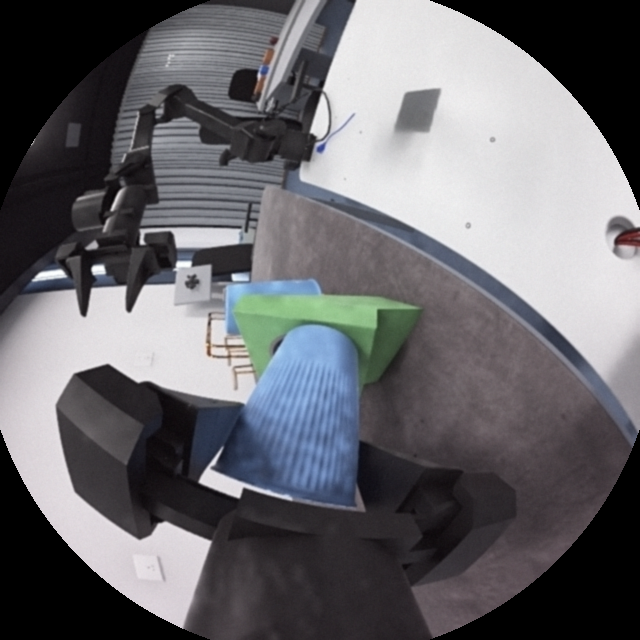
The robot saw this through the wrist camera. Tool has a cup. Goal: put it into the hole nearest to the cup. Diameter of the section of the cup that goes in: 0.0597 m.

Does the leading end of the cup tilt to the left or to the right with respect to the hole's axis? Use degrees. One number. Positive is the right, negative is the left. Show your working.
Leading end at (320, 350)
50 mm back along its center line: (304, 409)
If it were straight, that would be at (305, 409)
The difference has a component of 0.2 px to the left
At about 1.55 px/mm, that's 0.2 / 1.55 = 0.1 mm
Its tail end leans asin(0.1 / 50) = 0° that way
So: 0

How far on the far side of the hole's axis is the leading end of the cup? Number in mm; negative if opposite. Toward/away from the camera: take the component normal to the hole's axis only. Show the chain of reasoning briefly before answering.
Leading end at (320, 350), hole at (308, 361)
Gap along the axis ≈ 2.2 mm
Pushed straight in, it lands at (320, 347)
Its miss has a component of 16.1 px nearer to the camera
Scale that way ≈ 0.72 px/mm
Offset = 16.1 / 0.72 = 22.4 mm
So: -22.4

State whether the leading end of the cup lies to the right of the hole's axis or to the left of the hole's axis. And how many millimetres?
Right, 6.9 mm
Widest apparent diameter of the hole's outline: 74 px
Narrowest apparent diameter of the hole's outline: 42 px
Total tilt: 0 deg
